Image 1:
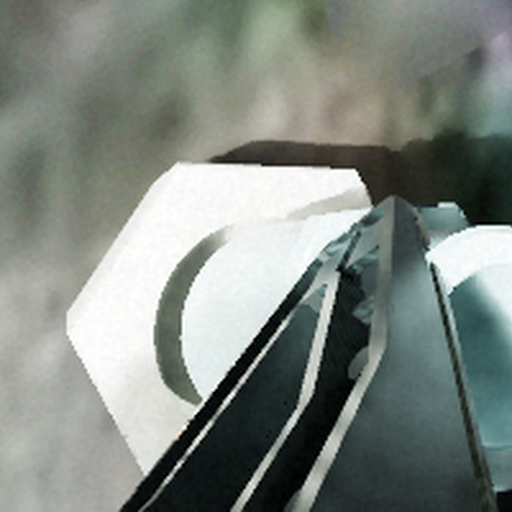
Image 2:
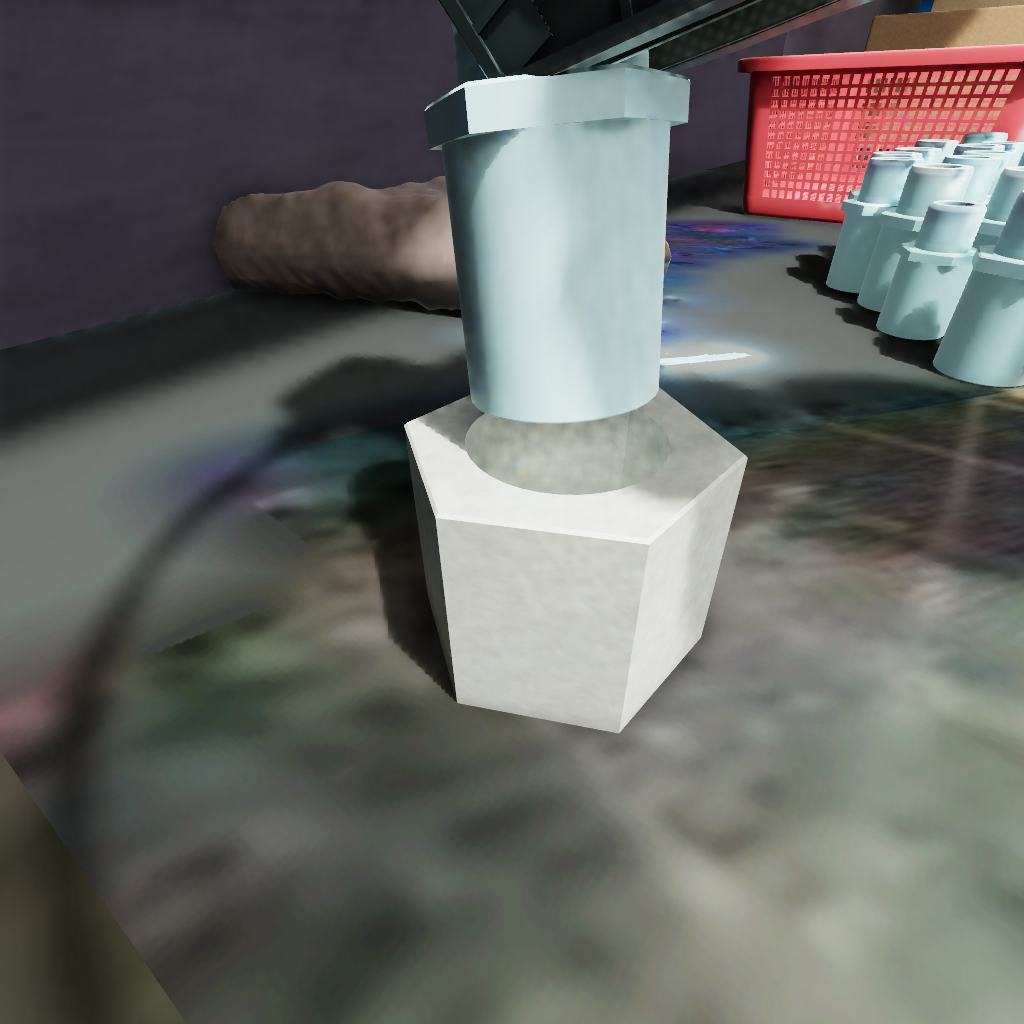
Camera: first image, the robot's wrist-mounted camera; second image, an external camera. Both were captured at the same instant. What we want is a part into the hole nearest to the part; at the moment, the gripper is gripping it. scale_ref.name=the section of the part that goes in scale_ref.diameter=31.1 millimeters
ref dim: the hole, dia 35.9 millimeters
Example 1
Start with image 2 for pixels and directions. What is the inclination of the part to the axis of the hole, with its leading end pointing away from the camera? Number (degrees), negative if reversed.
-7
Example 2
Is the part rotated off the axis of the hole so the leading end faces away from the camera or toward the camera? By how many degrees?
7 degrees toward
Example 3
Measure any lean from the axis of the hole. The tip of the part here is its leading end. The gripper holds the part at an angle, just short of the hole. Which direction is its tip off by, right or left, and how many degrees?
Right, 4 degrees
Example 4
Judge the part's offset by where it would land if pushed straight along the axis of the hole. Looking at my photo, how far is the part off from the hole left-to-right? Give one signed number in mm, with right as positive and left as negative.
-1 mm
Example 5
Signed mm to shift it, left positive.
-1 mm
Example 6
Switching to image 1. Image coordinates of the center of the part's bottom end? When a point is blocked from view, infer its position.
[280, 325]
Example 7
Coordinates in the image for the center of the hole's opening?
[266, 325]
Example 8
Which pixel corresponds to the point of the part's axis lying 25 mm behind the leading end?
[347, 334]
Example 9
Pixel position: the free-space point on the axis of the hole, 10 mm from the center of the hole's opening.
[279, 330]
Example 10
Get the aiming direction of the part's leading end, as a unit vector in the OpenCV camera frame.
[-0.50, 0.17, 0.85]
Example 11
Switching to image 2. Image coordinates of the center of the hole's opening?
[566, 437]
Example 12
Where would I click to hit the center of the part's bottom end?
[563, 392]
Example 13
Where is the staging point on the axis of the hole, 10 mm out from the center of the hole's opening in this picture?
[568, 384]
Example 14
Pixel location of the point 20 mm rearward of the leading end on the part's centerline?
[558, 263]
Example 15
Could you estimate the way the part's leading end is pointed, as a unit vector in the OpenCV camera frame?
[0.08, 0.87, 0.48]
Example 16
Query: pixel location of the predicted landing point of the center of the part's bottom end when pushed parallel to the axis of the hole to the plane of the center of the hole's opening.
[561, 437]
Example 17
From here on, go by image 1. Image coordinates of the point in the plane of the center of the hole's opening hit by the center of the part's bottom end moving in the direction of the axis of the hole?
[268, 321]
